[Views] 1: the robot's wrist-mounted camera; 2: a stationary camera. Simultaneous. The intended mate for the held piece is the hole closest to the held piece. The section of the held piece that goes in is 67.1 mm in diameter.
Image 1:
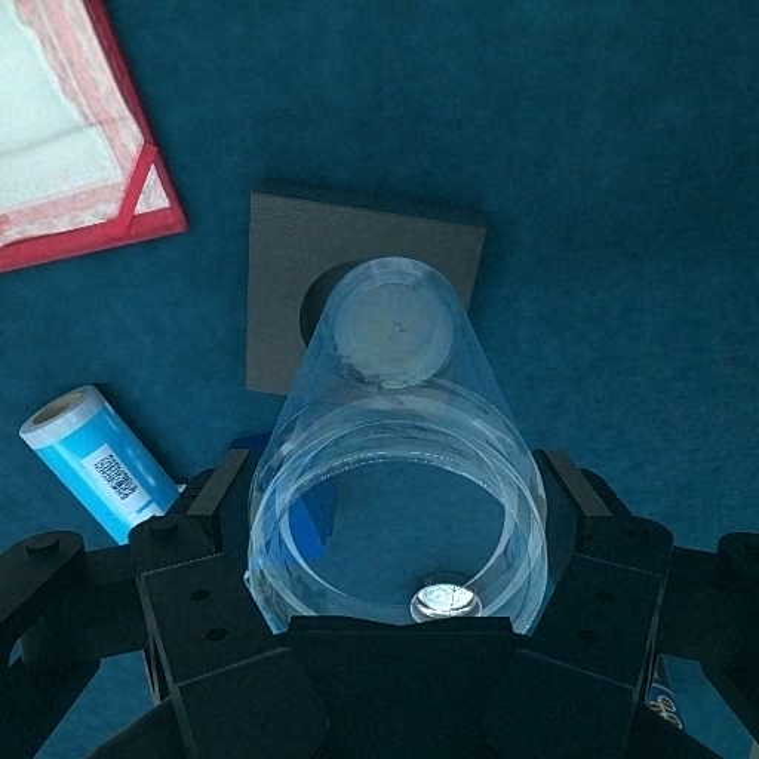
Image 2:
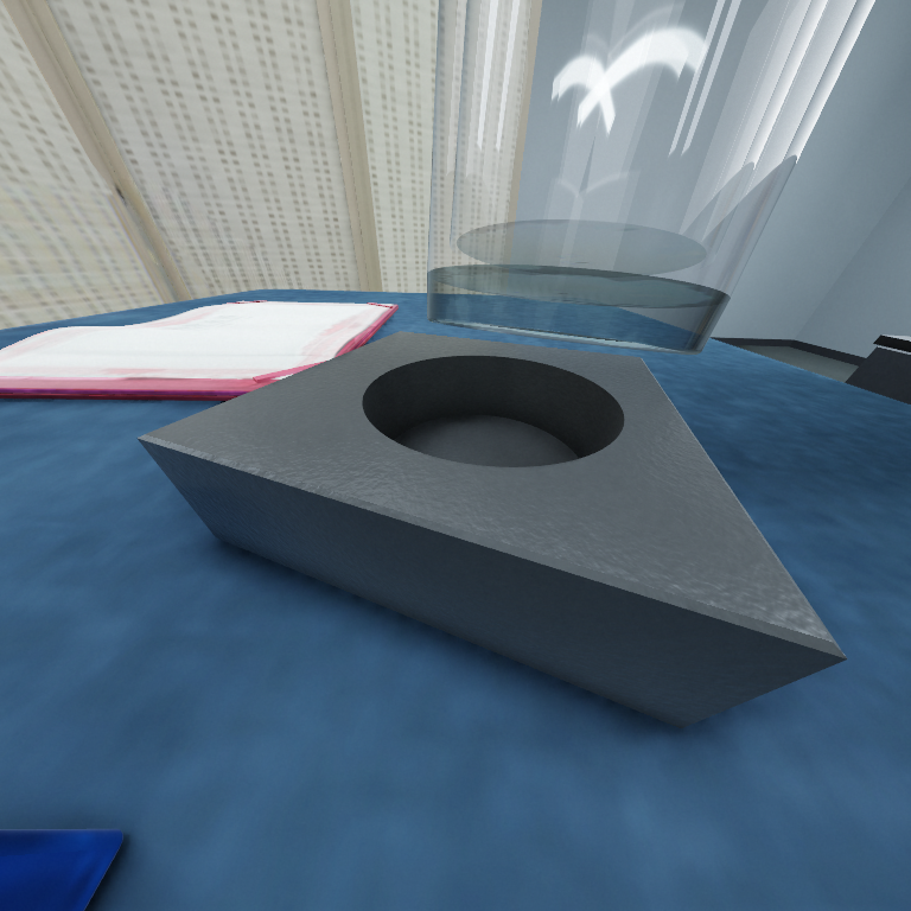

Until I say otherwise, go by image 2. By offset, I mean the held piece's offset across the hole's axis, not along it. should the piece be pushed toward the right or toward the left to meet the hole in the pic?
toward the left

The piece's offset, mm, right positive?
13.8 mm

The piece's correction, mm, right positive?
-13.8 mm

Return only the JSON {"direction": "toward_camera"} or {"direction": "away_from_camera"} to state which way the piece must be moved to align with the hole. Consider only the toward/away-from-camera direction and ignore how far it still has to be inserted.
{"direction": "toward_camera"}

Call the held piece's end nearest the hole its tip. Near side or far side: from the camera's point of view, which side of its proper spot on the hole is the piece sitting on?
Far side

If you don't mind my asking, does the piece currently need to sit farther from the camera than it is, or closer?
closer

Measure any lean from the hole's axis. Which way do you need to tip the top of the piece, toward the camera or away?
toward

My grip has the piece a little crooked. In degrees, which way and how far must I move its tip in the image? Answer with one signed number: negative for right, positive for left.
-2.6°

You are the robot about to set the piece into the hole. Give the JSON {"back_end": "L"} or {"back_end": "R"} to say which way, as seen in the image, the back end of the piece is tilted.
{"back_end": "R"}
